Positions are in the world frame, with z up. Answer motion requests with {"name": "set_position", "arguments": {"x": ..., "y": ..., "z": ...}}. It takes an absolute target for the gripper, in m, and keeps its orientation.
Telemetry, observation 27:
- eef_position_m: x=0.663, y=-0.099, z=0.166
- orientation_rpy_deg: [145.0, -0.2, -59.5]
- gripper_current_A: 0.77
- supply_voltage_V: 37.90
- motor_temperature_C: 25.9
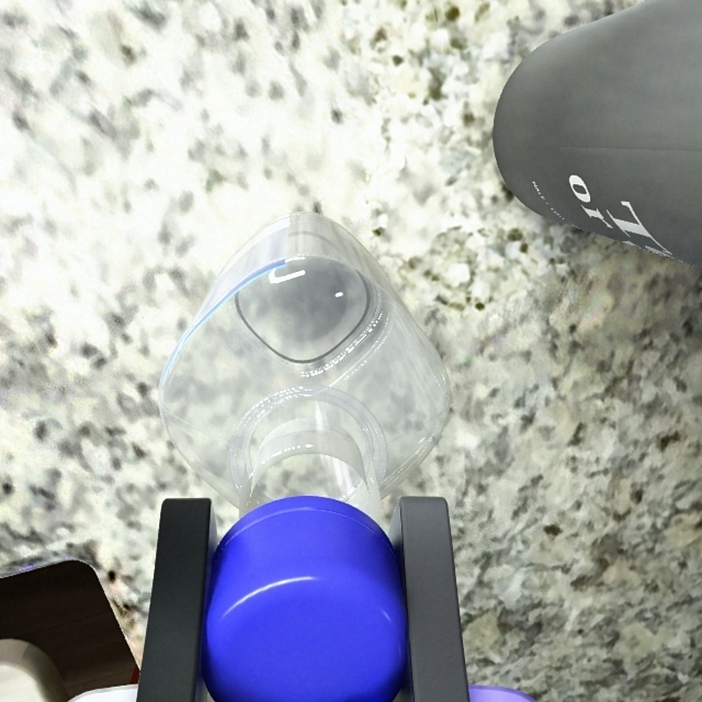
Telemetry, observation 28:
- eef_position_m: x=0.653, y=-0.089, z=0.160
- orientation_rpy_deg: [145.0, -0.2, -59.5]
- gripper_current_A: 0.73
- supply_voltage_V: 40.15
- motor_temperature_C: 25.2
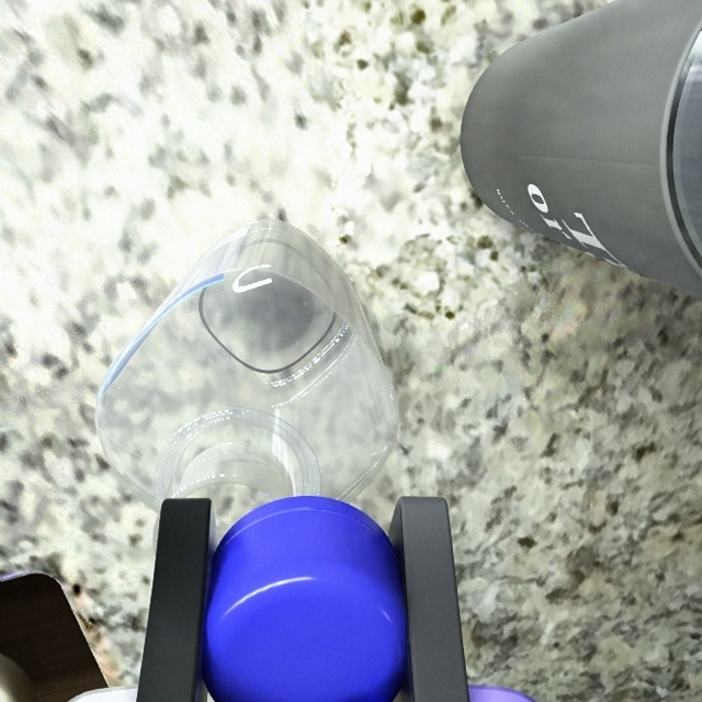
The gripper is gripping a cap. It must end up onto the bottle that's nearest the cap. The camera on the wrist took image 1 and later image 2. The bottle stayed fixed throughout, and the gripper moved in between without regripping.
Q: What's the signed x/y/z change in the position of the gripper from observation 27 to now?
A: x=-0.010, y=0.010, z=-0.006
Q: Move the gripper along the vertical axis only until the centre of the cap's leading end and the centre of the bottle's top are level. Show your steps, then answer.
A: Now at x=0.653, y=-0.089, z=0.160
Move by x=0.000, y=0.000, z=-0.010
x: 0.653 + 0.000 = 0.653
y: -0.089 + 0.000 = -0.089
z: 0.160 - 0.010 = 0.150
=> {"name": "set_position", "arguments": {"x": 0.653, "y": -0.089, "z": 0.150}}
